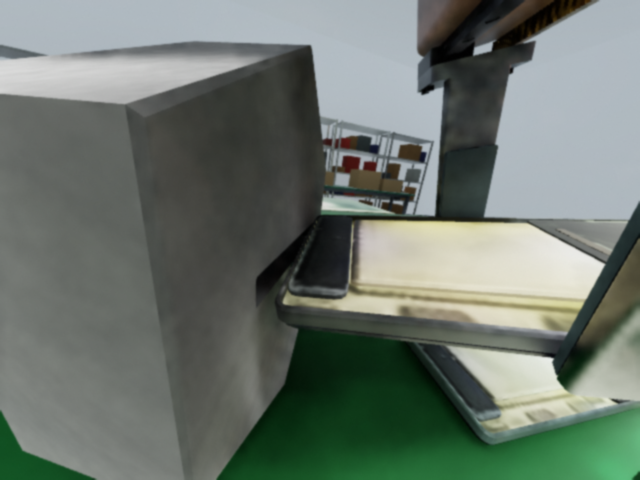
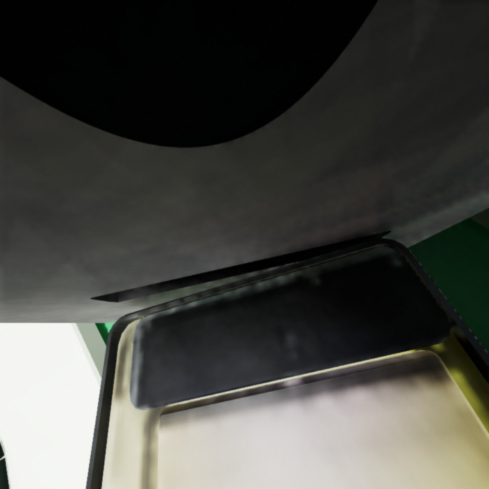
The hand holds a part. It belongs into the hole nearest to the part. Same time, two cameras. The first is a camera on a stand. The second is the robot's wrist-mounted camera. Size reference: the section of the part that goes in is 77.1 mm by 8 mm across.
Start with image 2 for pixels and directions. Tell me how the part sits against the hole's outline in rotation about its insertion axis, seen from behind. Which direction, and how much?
Counterclockwise, 11 degrees

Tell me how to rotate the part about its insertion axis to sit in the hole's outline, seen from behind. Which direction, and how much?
Clockwise, 11 degrees

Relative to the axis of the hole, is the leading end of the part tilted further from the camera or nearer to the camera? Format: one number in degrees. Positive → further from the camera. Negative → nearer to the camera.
+7
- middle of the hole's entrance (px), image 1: (295, 248)
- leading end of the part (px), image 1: (302, 251)
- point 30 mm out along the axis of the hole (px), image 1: (359, 259)
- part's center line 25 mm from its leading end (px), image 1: (357, 253)
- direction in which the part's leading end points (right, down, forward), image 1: [-0.99, -0.04, 0.17]
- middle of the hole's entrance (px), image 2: (245, 268)
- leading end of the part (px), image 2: (242, 283)
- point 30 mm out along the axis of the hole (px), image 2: (275, 399)
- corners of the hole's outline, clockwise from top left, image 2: (87, 298), (393, 229), (370, 245), (116, 302)
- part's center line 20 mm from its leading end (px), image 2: (261, 370)
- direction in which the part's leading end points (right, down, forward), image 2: [-0.21, -0.84, 0.50]
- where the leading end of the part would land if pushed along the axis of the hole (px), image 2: (239, 270)
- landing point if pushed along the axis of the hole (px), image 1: (294, 249)
